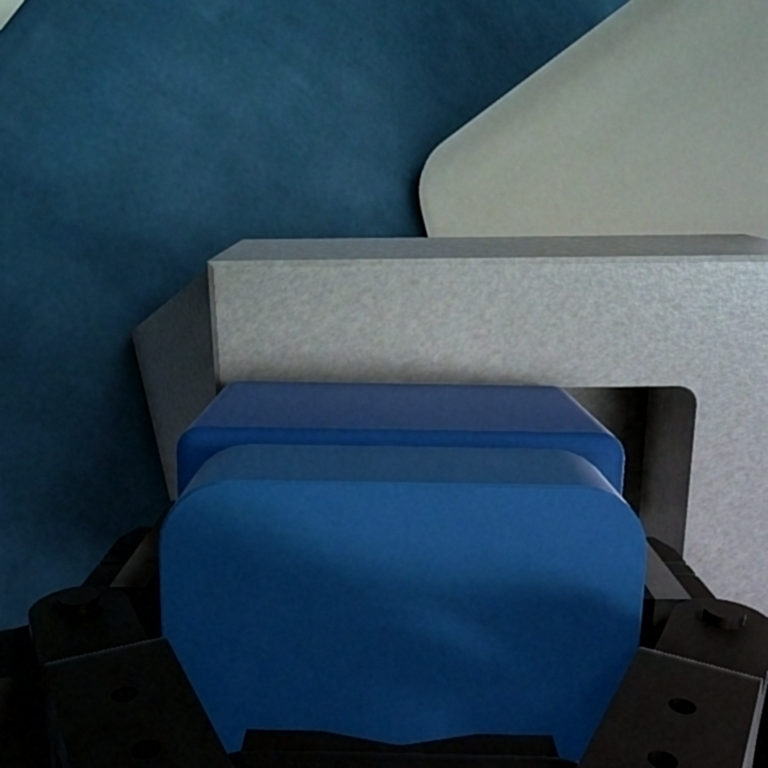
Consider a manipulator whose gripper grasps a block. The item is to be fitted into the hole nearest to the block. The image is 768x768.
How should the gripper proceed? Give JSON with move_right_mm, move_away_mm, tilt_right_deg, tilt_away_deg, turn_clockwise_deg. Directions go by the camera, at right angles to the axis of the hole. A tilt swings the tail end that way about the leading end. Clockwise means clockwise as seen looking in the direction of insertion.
{"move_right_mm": 22.7, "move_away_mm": 7.2, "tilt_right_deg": -1, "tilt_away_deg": 4, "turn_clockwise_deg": -2}
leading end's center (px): (392,548)
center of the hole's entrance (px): (511,553)
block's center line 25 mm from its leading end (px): (395,606)
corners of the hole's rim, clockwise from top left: (335,389), (698,385), (670,700), (343,704)
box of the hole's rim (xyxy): [335, 385, 698, 704]
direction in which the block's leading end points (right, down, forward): [-0.01, -0.19, 0.98]
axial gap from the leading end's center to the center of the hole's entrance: 3 mm
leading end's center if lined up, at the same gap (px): (514,561)
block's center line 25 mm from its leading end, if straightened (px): (394,616)
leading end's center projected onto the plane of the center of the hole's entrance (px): (392,540)
